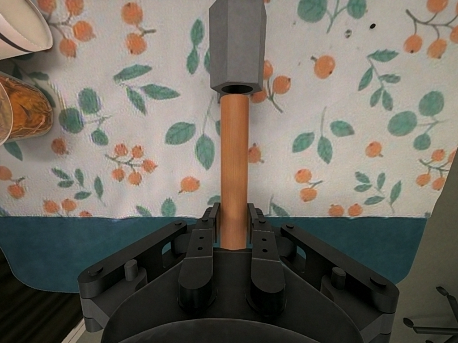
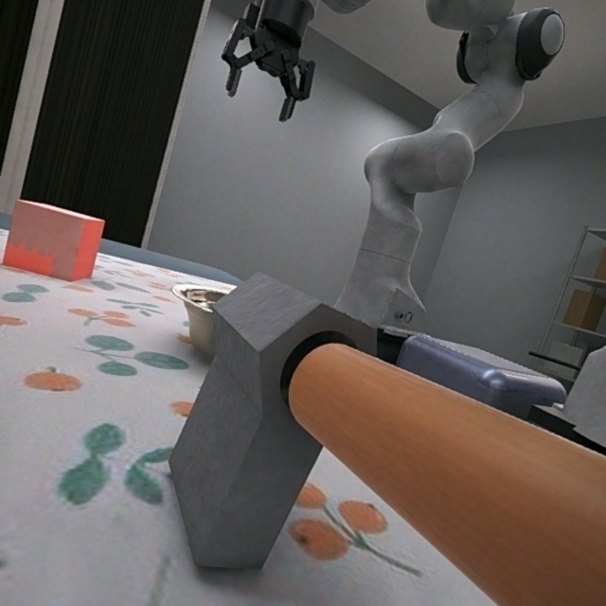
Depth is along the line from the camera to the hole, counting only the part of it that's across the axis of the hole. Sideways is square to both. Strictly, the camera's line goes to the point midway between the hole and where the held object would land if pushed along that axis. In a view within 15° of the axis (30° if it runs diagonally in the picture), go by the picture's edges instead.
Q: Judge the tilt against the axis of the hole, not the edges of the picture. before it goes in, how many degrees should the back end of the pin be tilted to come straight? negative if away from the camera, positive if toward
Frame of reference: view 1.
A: -4.5°
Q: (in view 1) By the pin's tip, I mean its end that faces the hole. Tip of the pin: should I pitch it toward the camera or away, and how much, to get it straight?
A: Toward, 4.5°
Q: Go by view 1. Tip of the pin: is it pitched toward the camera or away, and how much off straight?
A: Away, 4.5°
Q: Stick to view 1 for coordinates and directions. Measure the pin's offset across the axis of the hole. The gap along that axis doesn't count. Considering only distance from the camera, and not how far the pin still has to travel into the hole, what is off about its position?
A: It is too far from the camera
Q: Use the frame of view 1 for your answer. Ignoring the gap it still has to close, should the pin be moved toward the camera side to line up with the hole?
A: Yes
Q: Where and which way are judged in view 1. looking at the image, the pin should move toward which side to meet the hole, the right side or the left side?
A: the right side
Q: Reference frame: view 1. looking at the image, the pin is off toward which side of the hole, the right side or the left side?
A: the left side
